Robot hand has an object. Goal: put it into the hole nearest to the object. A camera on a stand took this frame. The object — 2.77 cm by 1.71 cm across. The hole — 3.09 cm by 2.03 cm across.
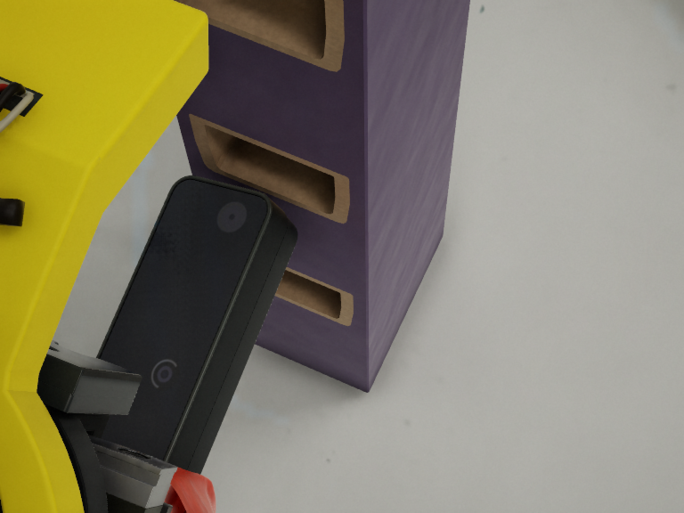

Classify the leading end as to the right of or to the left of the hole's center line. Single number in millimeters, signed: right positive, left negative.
-3
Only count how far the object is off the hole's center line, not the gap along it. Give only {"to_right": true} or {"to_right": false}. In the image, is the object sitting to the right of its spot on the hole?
{"to_right": false}
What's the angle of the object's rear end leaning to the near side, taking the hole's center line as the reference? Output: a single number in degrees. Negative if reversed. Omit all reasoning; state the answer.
-8
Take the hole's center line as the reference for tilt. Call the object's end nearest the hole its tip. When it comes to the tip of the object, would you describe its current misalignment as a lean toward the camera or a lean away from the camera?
Toward
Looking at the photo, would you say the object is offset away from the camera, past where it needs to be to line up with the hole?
Yes
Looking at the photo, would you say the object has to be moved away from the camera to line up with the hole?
No
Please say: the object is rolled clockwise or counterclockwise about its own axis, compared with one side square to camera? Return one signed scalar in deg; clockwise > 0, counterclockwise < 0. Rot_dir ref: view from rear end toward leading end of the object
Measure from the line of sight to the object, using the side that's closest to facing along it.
-34
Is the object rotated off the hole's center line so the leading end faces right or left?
left
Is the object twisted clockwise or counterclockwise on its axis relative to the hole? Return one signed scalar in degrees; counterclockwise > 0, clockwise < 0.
19
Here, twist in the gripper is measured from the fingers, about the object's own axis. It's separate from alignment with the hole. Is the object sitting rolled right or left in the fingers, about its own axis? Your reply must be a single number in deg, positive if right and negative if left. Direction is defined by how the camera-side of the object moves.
-18
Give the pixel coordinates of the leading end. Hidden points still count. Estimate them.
(243, 197)
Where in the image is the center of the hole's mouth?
(271, 171)
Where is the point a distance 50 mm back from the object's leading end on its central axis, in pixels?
(156, 402)
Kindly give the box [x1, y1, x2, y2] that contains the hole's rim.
[204, 124, 336, 217]
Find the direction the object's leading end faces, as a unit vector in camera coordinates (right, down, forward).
[0.37, -0.91, 0.21]
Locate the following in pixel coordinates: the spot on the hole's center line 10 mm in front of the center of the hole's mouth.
(251, 209)
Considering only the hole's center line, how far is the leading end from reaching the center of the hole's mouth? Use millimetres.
4 mm
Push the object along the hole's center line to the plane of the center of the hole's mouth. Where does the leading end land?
(251, 182)
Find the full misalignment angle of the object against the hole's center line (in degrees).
10°
